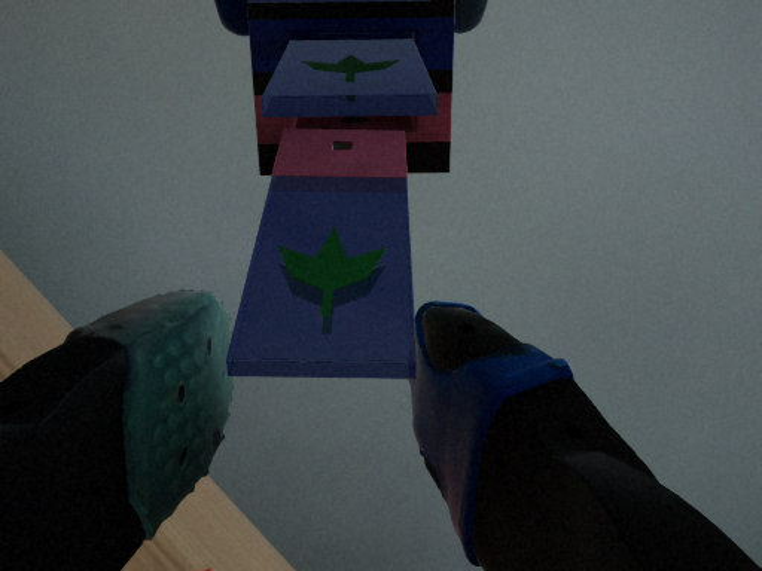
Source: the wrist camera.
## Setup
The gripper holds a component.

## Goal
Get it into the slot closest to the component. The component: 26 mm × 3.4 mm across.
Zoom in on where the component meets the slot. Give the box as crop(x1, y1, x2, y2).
crop(100, 0, 570, 470)
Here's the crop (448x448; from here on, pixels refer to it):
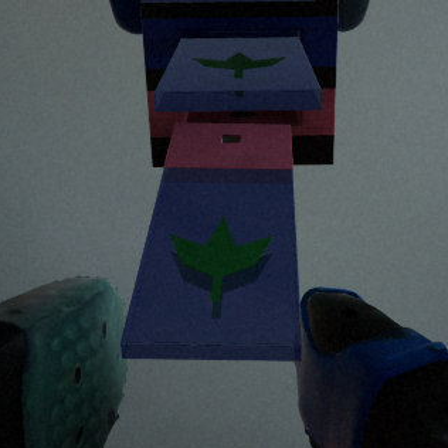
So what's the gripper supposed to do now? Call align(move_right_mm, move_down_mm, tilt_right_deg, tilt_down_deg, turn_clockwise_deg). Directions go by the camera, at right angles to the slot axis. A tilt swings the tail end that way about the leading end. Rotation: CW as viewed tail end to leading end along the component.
align(2.2, -1.6, 1, -9, -1)
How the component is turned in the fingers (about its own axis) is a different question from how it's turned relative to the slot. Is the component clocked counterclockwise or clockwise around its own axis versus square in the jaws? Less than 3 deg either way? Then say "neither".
neither
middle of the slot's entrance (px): (242, 112)
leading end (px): (232, 130)
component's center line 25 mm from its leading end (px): (227, 182)
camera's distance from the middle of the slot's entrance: 18.2 cm
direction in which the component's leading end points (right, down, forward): [0.00, -0.57, 0.82]
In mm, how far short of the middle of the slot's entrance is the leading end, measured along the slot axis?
Unclear when looking along the axis: roughly 0 to 18 mm. A look from the side would settle it.
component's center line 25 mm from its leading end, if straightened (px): (229, 163)
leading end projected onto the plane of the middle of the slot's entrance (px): (233, 119)
